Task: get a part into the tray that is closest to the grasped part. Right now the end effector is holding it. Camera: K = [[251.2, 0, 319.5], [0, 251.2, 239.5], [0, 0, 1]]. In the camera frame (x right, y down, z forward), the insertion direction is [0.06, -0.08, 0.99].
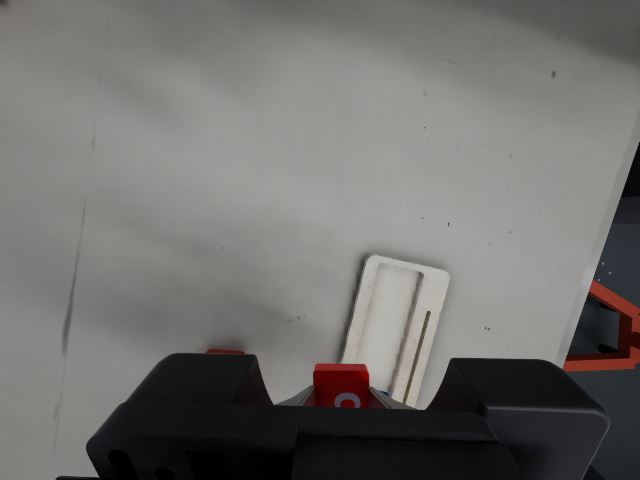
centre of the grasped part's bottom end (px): (341, 390)
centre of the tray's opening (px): (384, 334)
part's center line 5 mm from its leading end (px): (341, 395)
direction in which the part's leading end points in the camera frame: [0.06, 0.04, 1.00]
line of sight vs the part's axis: 28°
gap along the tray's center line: 42 mm
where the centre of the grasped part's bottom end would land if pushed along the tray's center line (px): (339, 352)
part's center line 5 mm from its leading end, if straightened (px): (341, 396)
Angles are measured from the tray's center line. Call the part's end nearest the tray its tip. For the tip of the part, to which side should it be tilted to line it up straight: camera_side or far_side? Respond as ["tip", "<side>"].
["tip", "camera_side"]
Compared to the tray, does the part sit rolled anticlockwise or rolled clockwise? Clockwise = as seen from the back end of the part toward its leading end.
anticlockwise
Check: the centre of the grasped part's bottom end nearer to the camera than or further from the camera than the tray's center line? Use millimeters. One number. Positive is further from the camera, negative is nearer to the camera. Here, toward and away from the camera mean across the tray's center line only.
8
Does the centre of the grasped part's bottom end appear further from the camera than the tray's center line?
yes
